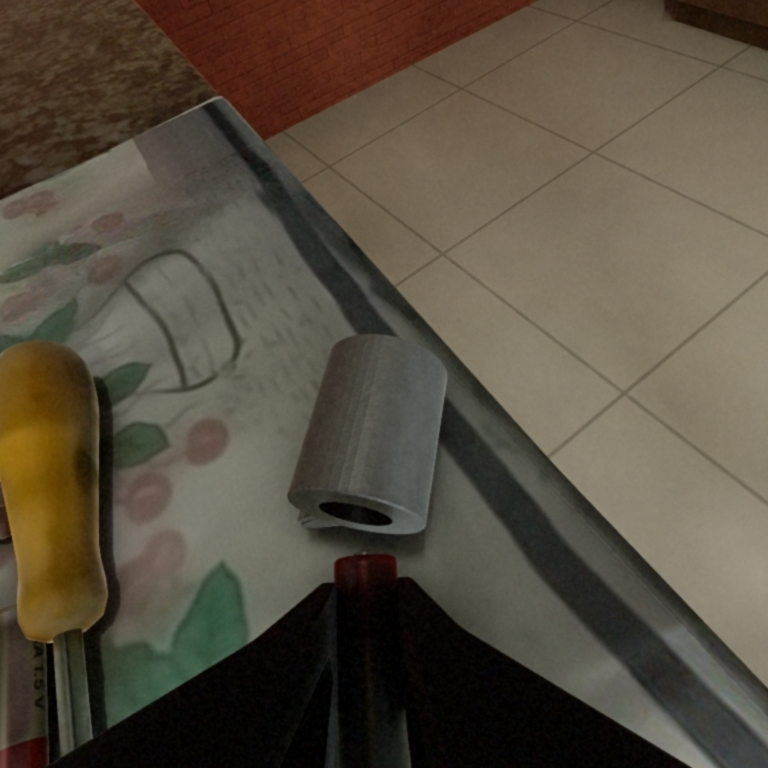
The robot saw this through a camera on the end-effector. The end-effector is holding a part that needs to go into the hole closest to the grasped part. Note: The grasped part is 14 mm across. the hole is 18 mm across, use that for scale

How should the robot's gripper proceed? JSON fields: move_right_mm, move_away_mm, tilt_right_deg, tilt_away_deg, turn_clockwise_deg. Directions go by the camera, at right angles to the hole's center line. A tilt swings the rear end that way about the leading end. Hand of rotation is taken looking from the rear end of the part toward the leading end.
{"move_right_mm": -4.0, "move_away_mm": 2.3, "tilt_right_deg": -15, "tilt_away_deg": -1, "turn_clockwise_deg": 0}
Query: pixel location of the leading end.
[364, 552]
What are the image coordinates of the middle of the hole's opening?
[355, 514]
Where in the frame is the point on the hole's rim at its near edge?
[356, 505]
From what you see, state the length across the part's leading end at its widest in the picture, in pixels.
60 px
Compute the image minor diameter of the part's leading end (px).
8 px
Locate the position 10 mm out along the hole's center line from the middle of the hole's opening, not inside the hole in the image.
[345, 558]
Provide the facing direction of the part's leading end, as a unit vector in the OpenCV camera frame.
[-0.07, -0.89, 0.46]
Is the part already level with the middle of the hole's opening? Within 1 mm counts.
no
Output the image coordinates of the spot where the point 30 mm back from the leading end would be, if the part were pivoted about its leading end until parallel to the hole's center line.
[332, 712]
